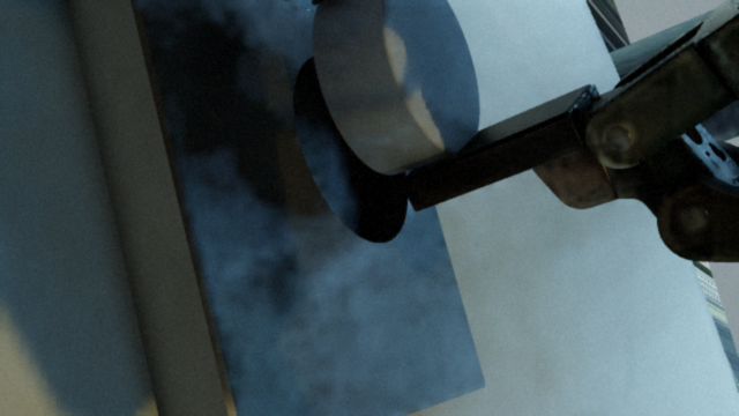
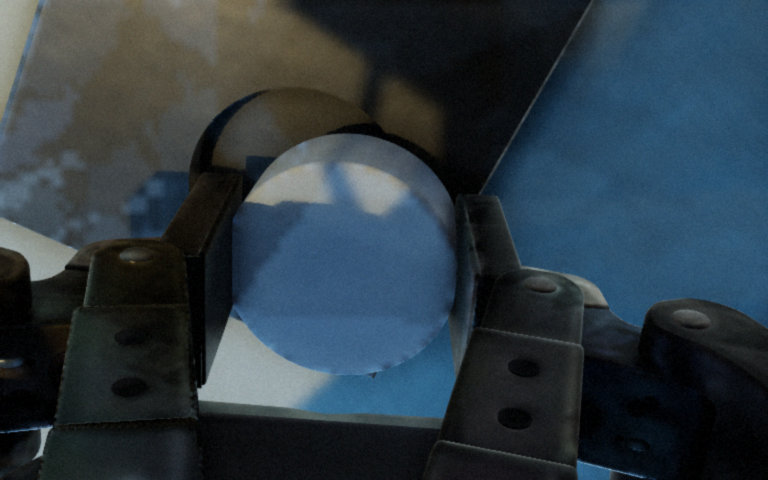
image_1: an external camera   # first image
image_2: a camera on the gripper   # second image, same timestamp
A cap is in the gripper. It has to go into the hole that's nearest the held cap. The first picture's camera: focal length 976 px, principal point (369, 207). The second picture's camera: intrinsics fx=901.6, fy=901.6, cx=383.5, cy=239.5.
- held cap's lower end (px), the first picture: (368, 81)
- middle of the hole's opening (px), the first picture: (354, 148)
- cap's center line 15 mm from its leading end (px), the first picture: (432, 58)
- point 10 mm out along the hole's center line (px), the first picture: (395, 131)
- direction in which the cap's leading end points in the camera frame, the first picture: [-0.84, 0.24, 0.49]
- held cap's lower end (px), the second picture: (351, 238)
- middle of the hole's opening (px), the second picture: (297, 193)
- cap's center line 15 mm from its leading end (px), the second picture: (339, 273)
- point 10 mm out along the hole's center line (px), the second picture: (290, 215)
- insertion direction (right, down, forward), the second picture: [0.04, -0.43, 0.90]
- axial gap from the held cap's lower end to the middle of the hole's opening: 0.0068 m
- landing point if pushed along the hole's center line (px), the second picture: (353, 222)
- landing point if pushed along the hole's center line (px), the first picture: (341, 93)

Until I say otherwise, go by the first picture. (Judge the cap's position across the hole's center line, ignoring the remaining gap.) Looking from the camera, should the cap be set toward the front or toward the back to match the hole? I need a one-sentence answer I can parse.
It should be set toward the front.

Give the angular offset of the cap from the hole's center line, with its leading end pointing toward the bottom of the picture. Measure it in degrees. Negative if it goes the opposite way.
-4

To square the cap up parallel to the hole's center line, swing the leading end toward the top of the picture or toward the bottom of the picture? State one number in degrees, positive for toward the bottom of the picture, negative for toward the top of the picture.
4

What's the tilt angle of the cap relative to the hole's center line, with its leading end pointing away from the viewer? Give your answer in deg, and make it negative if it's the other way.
1

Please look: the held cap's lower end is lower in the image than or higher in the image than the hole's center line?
higher

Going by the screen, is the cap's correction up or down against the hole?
The correction is down on the screen.
